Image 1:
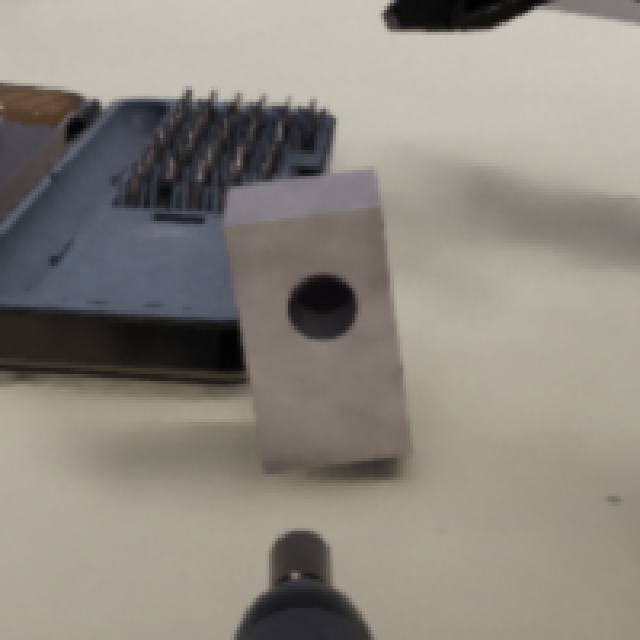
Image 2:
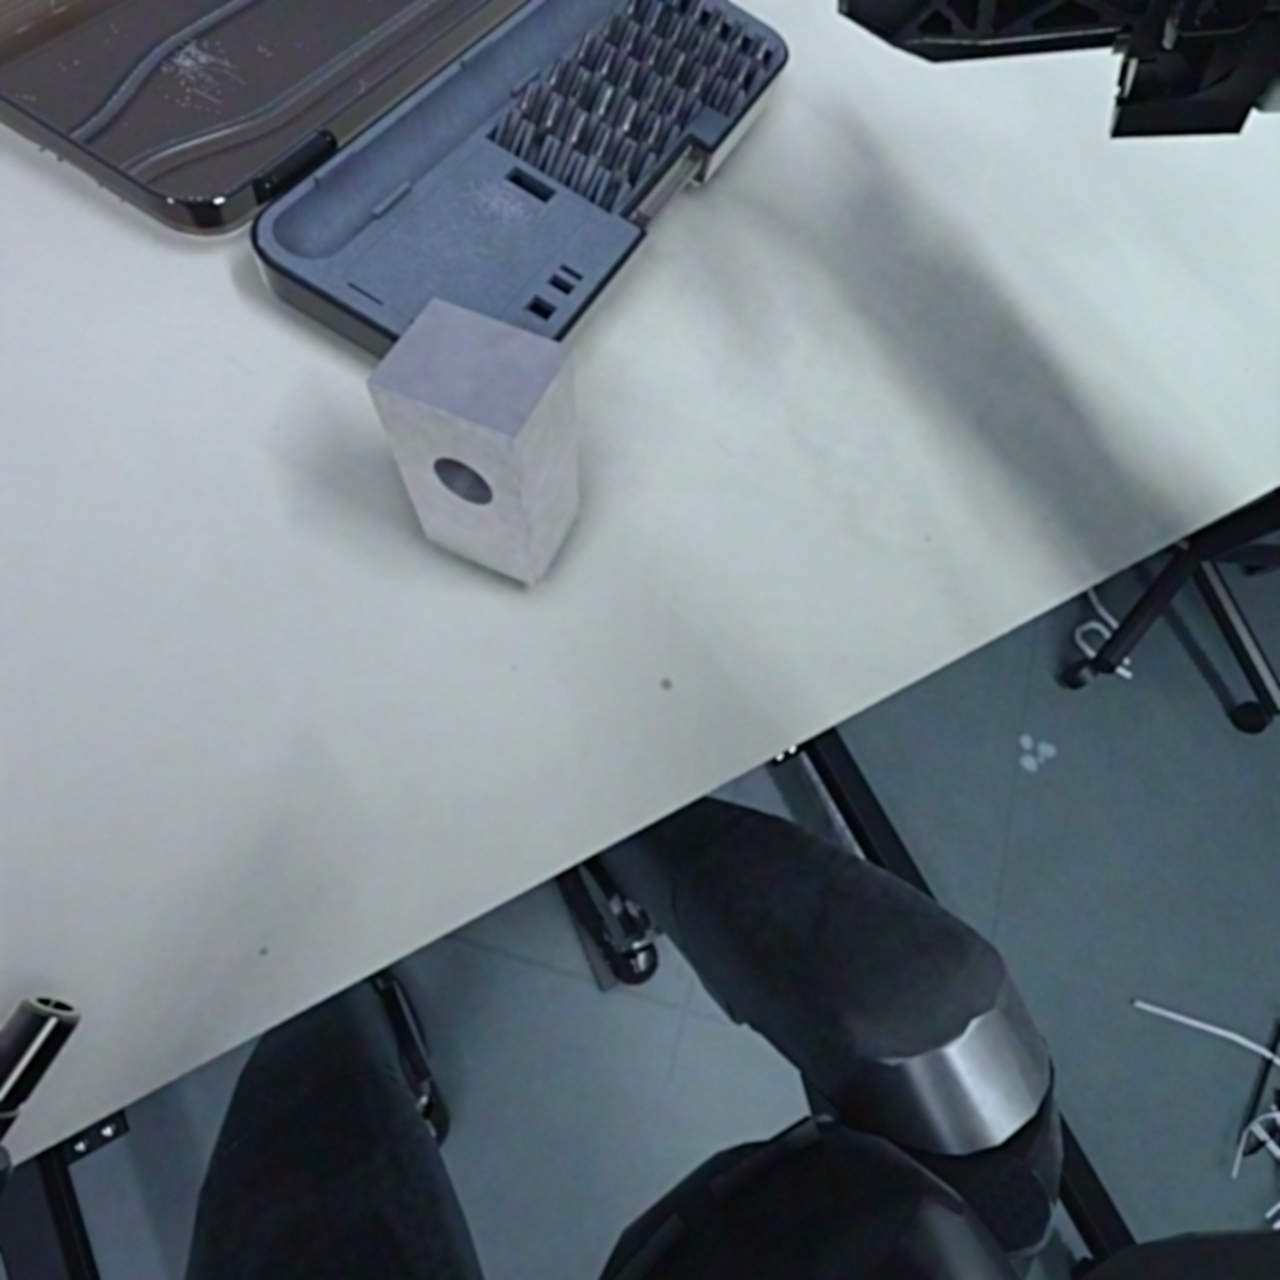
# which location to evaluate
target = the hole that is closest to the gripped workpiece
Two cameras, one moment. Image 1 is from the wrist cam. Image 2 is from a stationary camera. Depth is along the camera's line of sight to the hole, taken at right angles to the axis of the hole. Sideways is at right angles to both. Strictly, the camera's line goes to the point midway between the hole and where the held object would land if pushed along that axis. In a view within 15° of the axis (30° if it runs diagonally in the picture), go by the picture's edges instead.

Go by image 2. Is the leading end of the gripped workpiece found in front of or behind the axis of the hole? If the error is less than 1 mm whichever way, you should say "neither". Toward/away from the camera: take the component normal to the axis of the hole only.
in front
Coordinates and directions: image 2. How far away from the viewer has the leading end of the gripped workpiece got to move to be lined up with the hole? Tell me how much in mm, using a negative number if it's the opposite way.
6.4
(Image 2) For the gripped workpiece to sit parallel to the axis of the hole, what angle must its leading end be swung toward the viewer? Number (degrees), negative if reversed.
2
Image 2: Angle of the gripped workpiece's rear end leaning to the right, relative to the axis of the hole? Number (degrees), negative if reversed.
0
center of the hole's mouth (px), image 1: (322, 307)
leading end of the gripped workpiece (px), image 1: (299, 556)
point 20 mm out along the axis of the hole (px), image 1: (323, 349)
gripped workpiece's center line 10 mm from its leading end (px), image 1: (301, 601)
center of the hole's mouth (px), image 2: (463, 482)
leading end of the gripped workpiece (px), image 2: (55, 1004)
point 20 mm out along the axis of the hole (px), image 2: (412, 558)
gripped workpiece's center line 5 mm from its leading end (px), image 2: (26, 1046)
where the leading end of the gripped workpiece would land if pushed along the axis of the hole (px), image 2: (444, 449)
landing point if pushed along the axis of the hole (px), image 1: (304, 267)
